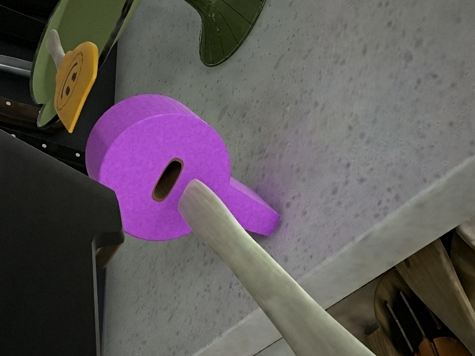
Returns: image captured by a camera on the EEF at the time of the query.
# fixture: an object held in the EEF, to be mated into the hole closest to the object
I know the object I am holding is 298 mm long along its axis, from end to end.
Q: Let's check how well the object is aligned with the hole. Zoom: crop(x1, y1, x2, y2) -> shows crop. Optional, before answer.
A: crop(120, 130, 260, 270)
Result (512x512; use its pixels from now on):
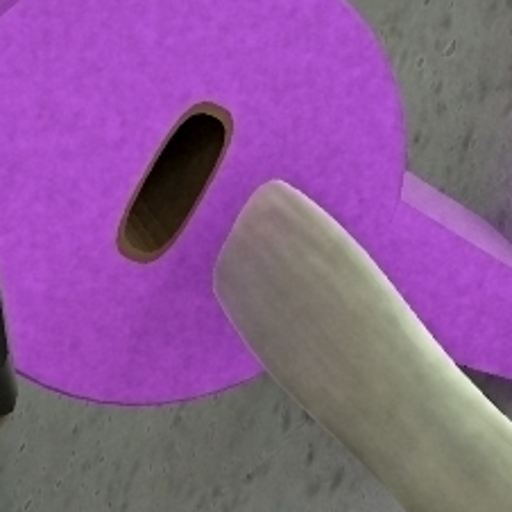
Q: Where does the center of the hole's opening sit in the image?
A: [174, 183]
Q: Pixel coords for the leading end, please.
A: [245, 230]
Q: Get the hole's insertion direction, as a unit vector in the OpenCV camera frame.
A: [-0.39, -0.36, 0.85]
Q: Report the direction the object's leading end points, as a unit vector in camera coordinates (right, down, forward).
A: [-0.33, -0.27, 0.91]
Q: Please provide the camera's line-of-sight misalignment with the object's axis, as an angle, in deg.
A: 22
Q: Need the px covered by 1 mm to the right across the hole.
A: 6.7
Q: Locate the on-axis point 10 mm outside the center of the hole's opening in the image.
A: [194, 208]
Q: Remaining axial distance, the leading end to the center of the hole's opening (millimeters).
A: 18.9 mm
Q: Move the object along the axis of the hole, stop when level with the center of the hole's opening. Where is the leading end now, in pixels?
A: [205, 181]
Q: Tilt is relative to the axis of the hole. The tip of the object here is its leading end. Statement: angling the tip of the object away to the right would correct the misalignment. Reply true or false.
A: false
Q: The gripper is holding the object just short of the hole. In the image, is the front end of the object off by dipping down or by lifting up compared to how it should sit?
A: down
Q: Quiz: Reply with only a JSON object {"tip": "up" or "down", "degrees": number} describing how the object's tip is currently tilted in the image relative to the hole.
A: {"tip": "down", "degrees": 6}
